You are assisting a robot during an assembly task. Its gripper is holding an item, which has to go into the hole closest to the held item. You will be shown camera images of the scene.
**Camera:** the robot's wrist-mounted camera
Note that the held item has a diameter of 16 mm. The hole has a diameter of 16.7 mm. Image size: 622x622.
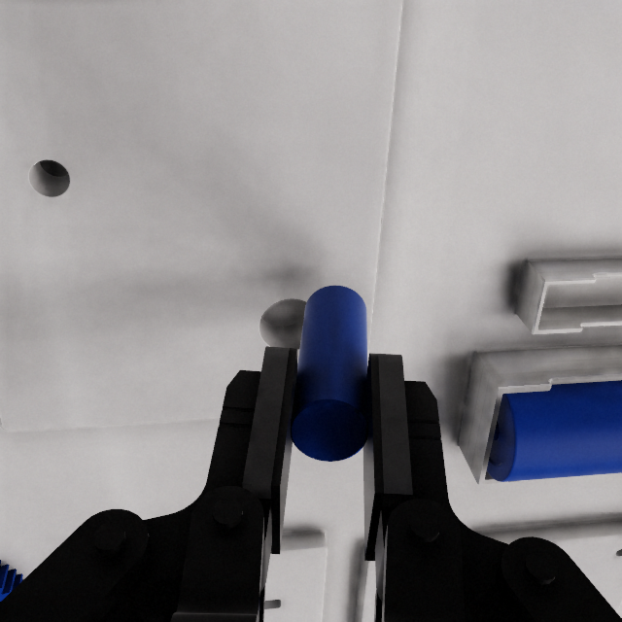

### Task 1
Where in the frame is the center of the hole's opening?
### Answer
(289, 325)
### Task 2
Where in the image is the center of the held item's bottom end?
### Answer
(335, 311)
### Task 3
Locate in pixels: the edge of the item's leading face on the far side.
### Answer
(342, 337)
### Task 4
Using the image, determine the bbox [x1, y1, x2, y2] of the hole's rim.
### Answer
[259, 299, 319, 351]
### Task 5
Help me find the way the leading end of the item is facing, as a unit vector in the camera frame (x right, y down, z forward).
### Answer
[0.06, -0.50, 0.87]
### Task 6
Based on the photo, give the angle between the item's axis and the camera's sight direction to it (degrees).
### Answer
29.9 deg
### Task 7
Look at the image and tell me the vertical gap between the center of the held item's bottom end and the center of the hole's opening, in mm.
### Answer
11.9 mm
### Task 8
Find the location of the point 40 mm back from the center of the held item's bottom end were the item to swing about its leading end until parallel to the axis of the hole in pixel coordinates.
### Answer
(370, 405)
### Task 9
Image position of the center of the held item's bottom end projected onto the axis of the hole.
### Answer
(295, 348)
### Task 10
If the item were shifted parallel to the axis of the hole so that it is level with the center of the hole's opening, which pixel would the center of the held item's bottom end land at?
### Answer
(327, 289)
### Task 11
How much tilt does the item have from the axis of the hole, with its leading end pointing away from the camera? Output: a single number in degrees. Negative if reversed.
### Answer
3.7
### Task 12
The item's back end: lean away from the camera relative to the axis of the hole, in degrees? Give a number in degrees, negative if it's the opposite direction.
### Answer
-3.7
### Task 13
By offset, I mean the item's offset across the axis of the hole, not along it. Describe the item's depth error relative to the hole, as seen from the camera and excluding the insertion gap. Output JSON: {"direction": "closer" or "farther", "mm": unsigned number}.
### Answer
{"direction": "closer", "mm": 7.4}
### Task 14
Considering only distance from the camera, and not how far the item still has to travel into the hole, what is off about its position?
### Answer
It is too close to the camera
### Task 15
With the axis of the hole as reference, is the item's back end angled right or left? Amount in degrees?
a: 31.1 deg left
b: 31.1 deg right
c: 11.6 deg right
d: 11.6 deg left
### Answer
d
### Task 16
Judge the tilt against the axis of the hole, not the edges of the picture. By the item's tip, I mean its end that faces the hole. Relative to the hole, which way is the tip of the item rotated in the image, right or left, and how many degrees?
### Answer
Right, 11.6 degrees
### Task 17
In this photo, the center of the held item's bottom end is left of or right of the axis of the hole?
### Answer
Right
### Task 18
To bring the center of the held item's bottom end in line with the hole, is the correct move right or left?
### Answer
Left
